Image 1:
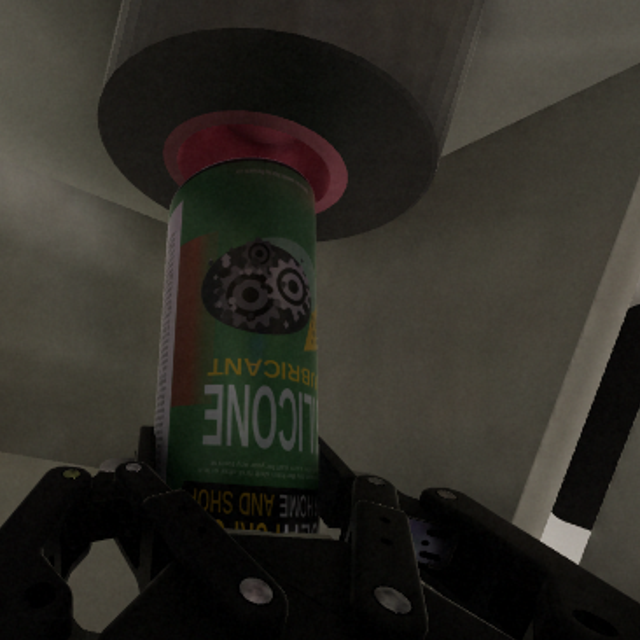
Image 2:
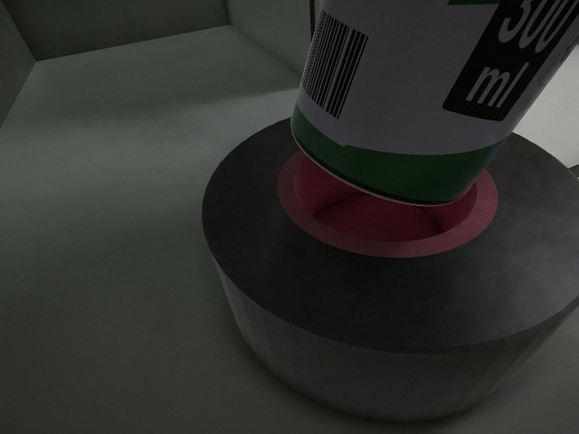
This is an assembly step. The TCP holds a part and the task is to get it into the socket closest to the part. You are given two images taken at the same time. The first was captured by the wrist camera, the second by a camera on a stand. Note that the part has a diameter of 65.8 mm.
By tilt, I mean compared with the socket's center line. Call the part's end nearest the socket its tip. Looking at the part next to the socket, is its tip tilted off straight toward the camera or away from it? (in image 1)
Its tip is tilted off away from the camera.
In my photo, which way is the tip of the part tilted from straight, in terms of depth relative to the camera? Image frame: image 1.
Away from the camera
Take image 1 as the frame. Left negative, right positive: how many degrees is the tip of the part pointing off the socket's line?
-12°
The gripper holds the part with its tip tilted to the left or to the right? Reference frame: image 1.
The tip is tilted to the left.
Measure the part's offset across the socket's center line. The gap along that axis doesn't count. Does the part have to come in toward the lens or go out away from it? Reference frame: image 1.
in
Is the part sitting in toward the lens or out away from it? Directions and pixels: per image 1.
out
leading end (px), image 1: (239, 211)
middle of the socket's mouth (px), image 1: (250, 177)
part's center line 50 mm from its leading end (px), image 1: (236, 311)
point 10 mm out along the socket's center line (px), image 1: (244, 199)
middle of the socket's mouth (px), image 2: (380, 178)
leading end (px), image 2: (376, 151)
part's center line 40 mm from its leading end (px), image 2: (433, 31)
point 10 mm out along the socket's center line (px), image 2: (383, 156)
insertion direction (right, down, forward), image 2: [0.08, 0.74, 0.67]
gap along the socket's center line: 14 mm
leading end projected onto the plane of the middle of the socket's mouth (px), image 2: (372, 182)
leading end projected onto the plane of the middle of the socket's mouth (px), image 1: (247, 181)
